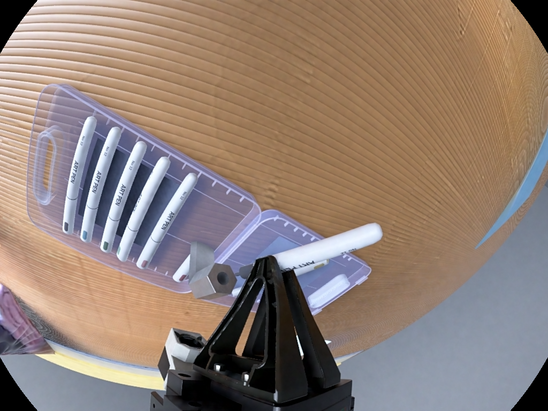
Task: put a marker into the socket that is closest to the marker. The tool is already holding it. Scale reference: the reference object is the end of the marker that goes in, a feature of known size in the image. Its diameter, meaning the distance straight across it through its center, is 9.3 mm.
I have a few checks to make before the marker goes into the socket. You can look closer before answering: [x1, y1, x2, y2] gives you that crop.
[180, 230, 280, 330]
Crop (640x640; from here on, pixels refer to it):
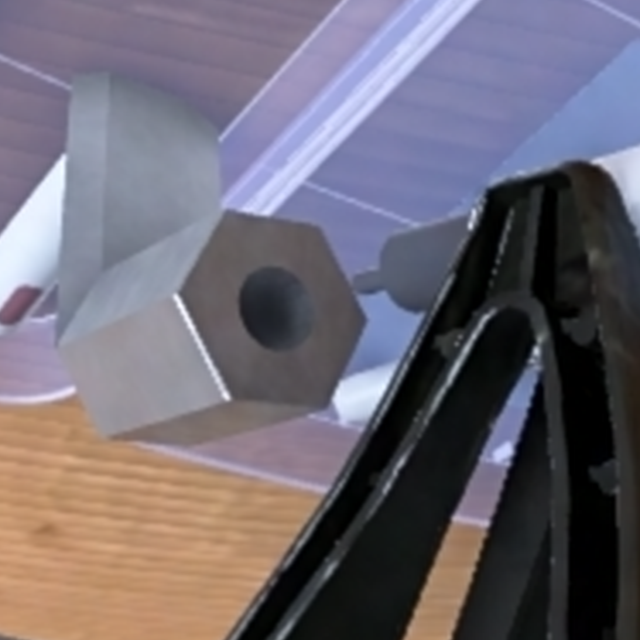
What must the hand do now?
Tilt the marker's back end 6° up in the image and 3° towards the camera, pivoting on its leading end. Move the marker 0.9 mm up in the image and 2.0 mm towards the camera. Then slide it straight in.
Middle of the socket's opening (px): (276, 308)
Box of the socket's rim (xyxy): [238, 265, 314, 352]
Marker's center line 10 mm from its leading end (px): (414, 271)
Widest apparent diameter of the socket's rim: 88 px
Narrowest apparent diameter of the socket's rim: 72 px
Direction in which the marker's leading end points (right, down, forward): [-0.76, 0.36, 0.55]
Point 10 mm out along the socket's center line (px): (322, 290)
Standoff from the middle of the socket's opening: 13.3 mm
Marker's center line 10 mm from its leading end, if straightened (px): (407, 263)
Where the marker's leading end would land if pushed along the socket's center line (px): (292, 310)
